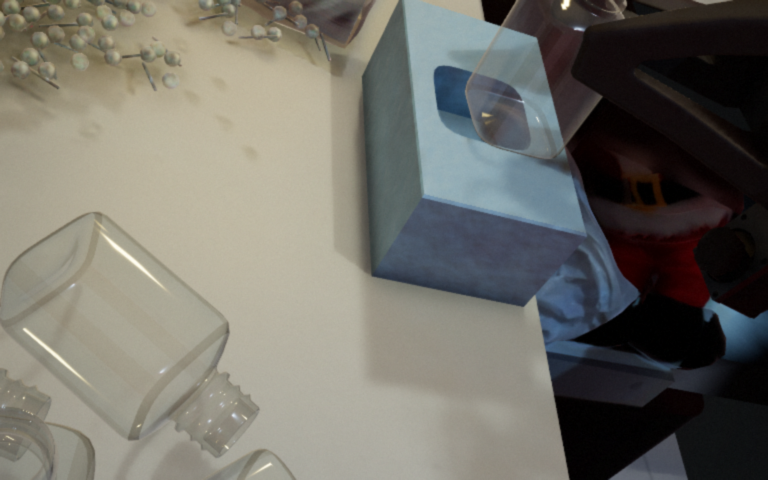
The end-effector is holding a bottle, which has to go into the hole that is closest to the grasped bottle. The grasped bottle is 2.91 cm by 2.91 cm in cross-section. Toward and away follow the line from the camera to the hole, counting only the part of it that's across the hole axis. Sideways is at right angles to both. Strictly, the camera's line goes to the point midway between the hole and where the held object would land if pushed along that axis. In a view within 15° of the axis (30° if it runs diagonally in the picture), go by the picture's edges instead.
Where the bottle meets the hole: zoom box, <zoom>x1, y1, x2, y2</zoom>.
<zoom>340, 0, 680, 340</zoom>
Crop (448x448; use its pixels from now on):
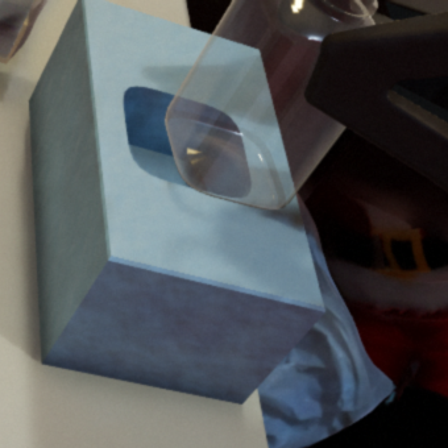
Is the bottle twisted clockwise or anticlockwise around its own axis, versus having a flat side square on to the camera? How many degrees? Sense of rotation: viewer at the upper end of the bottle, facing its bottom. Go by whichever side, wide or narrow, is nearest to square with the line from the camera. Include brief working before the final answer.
Across its bottom, its midline runs from (167, 150) to (272, 179)
Square to the camera, that would run from (170, 131) to (272, 198)
So it's rolled about 32° anticlockwise
So: anticlockwise, 32°
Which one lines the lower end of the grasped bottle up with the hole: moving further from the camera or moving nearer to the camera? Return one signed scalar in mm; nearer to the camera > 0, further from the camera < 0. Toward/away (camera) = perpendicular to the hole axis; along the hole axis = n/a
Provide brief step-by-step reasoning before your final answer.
Bottom at (221, 164), hole at (187, 141)
Gap along the axis ≈ 1.3 mm
Pushed straight in, it lands at (218, 168)
Its miss has a component of 6.2 px nearer to the camera
Scale that way ≈ 2.52 px/mm
Offset = 6.2 / 2.52 = 2.5 mm
So: -2.5
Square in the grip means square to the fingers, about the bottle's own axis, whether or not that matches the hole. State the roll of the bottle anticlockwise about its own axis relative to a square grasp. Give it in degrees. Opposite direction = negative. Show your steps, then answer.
Across its bottom, its midline runs from (167, 150) to (272, 179)
Square in the fingers, that would run from (167, 147) to (273, 181)
So it's rolled about 3° anticlockwise
So: +3
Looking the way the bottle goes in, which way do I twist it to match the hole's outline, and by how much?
Clockwise, 2°
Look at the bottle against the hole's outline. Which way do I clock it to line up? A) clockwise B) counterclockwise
A
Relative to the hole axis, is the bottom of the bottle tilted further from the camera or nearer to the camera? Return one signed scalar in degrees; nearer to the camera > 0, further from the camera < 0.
+4
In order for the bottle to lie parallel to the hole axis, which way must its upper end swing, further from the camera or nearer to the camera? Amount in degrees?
nearer, 4°
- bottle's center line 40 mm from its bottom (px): (317, 22)
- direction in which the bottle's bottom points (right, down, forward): [-0.39, 0.64, 0.66]
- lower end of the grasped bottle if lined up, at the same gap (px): (189, 136)
